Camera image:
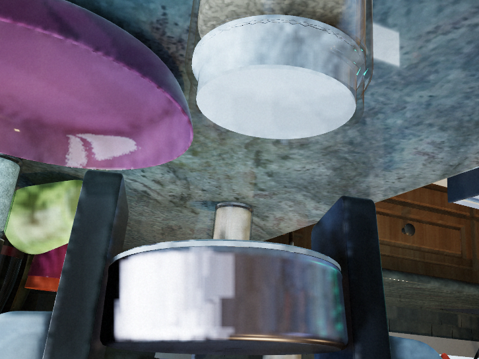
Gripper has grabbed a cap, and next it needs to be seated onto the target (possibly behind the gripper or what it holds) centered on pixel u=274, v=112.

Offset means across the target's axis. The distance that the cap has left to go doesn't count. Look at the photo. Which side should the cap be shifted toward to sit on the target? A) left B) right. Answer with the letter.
B

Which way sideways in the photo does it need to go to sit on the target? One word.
right

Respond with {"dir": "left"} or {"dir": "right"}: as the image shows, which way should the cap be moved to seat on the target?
{"dir": "right"}

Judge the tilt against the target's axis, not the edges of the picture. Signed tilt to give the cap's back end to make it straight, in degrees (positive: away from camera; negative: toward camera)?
+6°

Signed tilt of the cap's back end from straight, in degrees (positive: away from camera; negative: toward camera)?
-6°

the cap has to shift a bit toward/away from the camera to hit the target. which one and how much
away, 5 mm

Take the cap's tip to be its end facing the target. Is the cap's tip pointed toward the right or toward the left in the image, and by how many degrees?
Toward the left, 5°
